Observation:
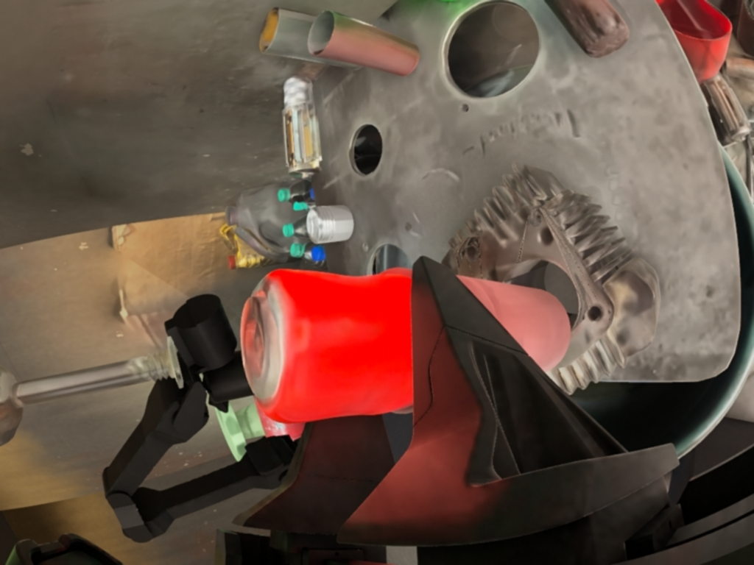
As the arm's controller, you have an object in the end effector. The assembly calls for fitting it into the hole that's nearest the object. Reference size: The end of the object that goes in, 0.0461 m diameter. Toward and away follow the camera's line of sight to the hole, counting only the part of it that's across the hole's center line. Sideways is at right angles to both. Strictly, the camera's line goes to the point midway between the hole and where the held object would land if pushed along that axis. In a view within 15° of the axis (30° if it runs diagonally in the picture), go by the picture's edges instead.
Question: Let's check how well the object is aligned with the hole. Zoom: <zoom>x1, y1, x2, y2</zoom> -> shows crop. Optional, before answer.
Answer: <zoom>150, 105, 610, 565</zoom>
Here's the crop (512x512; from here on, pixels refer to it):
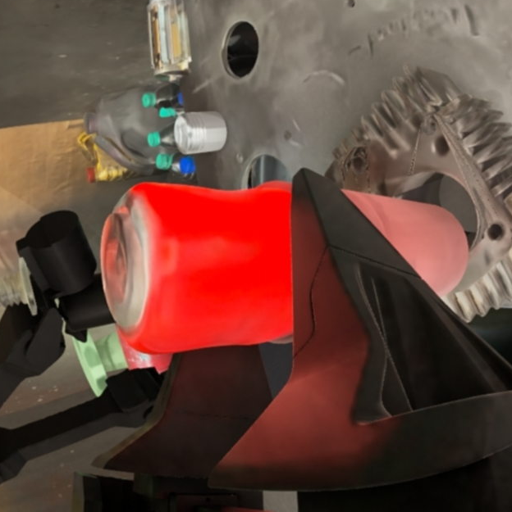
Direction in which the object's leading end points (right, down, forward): [0.80, 0.08, 0.60]
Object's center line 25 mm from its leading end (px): (398, 254)

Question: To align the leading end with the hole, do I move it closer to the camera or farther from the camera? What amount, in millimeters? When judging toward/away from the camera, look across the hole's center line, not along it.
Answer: 7.8 mm closer

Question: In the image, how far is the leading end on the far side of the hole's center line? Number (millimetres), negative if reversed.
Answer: 7.8
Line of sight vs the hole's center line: 26.7°
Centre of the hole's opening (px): (430, 220)
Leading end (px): (424, 252)
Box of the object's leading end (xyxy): [384, 204, 468, 300]
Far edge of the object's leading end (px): (388, 272)
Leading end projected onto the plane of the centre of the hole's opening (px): (430, 247)
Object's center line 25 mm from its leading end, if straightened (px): (399, 269)
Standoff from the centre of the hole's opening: 8.0 mm
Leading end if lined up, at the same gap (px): (424, 224)
